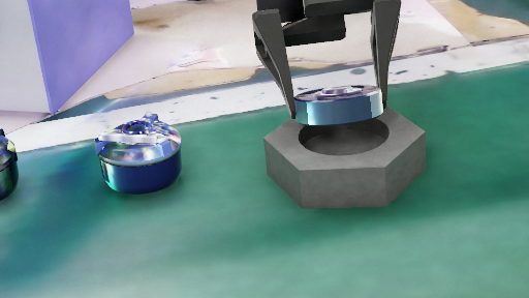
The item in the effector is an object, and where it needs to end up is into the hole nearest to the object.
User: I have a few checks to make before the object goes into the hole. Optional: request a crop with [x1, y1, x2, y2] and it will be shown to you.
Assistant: [250, 40, 430, 220]
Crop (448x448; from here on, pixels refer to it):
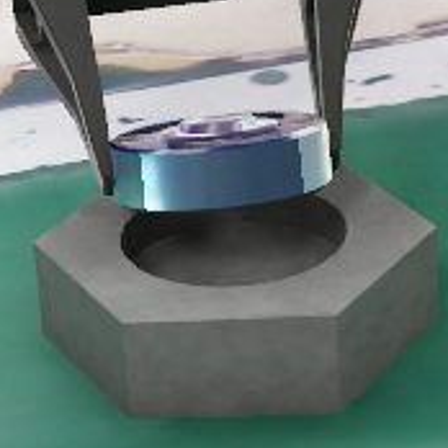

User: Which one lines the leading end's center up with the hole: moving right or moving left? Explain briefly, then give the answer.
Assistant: Leading end at (223, 192), hole at (233, 233)
Gap along the axis ≈ 10.3 mm
Pushed straight in, it lands at (225, 223)
Its miss has a component of 7.4 px left
Scale that way ≈ 3.34 px/mm
Offset = 7.4 / 3.34 = 2.2 mm
Answer: right

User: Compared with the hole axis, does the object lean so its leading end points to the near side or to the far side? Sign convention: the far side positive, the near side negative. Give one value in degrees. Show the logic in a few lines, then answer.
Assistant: If it were straight, the object would be seen about 64° from end-on
It's seen about 80° from end-on
Its tail end leans 80 - 64 = 16° to the far side, so its leading end points to the near side
Answer: -16

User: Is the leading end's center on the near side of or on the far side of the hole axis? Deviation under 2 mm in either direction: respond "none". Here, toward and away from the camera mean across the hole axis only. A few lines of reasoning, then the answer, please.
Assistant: Leading end at (223, 192), hole at (233, 233)
Gap along the axis ≈ 10.3 mm
Pushed straight in, it lands at (225, 223)
Its miss has a component of 10.4 px to the far side
Scale that way ≈ 1.51 px/mm
Offset = 10.4 / 1.51 = 6.9 mm
Answer: far side

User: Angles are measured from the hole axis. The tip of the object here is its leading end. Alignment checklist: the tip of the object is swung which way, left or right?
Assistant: right

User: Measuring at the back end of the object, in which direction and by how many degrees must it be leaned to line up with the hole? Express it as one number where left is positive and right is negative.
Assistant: -2°
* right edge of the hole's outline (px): (347, 225)
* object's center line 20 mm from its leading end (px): (216, 127)
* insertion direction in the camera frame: [0.09, 0.88, 0.46]
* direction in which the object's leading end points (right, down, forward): [0.11, 0.97, 0.20]
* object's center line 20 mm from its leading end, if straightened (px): (219, 132)
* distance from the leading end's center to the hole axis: 7.2 mm
